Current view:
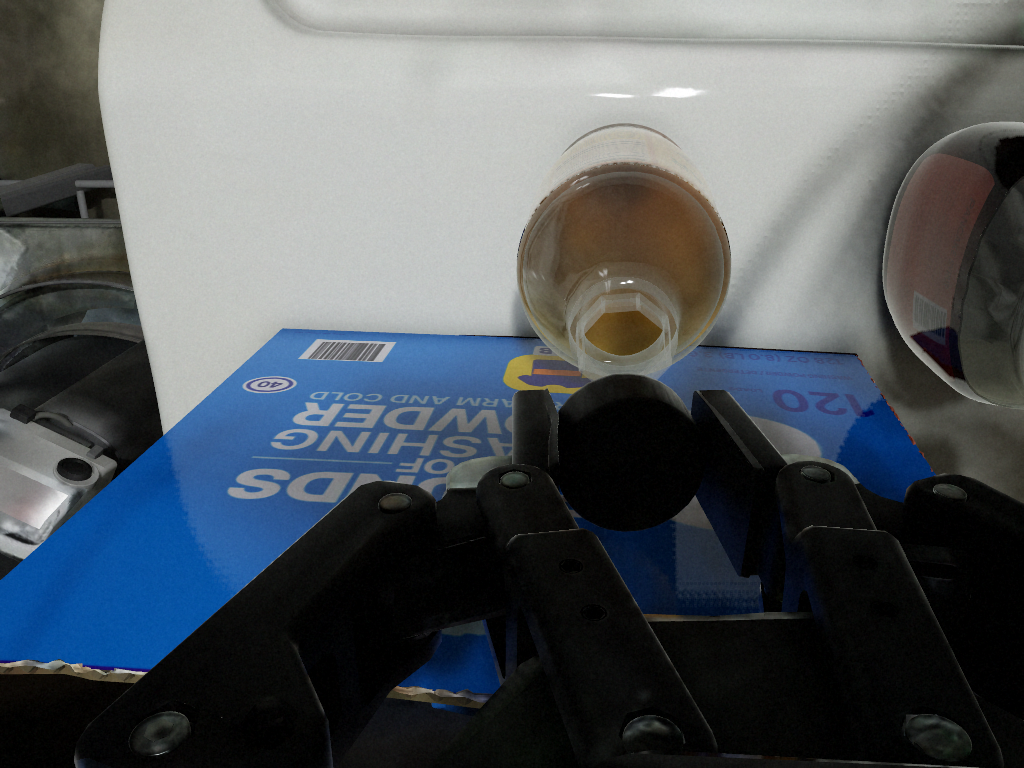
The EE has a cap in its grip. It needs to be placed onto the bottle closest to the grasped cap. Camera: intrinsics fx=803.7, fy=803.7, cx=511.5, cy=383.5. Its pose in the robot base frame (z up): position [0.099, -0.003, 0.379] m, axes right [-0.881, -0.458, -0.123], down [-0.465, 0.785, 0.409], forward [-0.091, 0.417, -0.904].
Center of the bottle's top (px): [624, 350]
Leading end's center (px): [621, 440]
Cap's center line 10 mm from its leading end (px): [630, 461]
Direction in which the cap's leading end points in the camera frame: [-0.05, -0.36, 0.93]
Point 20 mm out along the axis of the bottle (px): [624, 384]
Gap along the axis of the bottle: 36.7 mm
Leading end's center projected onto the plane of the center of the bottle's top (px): [621, 370]
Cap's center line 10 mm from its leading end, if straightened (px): [621, 464]
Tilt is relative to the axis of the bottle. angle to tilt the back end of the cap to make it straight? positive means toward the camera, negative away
-3°
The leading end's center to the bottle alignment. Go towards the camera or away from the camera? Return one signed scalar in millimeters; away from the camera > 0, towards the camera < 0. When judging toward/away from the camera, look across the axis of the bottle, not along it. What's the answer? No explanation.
-5.3
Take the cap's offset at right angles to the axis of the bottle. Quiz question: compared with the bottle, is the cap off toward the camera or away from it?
Away from it
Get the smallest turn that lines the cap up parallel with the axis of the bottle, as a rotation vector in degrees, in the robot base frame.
[-8, 7, 0]
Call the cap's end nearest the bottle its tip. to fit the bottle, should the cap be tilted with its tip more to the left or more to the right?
right
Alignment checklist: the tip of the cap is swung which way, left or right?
left
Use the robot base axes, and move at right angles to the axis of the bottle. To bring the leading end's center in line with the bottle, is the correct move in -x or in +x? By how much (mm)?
2.1 mm +x
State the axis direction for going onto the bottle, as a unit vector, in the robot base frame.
[0.00, 0.00, -1.00]
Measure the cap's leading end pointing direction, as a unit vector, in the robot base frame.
[0.12, 0.13, -0.98]
